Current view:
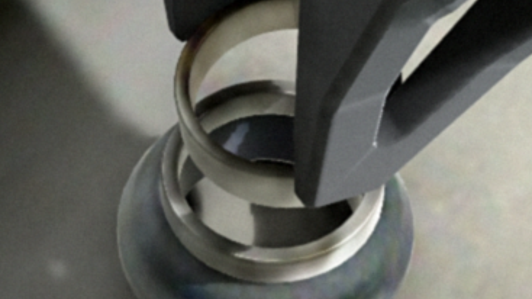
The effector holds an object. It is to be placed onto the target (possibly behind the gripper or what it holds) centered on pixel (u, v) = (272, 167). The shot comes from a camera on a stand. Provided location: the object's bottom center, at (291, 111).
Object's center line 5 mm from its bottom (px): (289, 93)
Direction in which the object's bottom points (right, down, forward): [0.07, 0.54, 0.84]
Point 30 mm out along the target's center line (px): (278, 49)
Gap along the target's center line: 13.2 mm
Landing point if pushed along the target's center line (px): (288, 161)
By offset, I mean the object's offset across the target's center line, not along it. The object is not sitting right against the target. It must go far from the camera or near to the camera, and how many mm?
Near to the camera, by 1.4 mm.
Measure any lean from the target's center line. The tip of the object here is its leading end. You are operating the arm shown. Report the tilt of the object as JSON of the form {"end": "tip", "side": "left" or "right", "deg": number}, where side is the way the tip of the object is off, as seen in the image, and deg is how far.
{"end": "tip", "side": "right", "deg": 5}
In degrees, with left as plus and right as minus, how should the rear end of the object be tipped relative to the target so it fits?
-5°
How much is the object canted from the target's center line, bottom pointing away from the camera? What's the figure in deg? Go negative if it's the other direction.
5
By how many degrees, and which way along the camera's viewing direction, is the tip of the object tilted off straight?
5° away from the camera
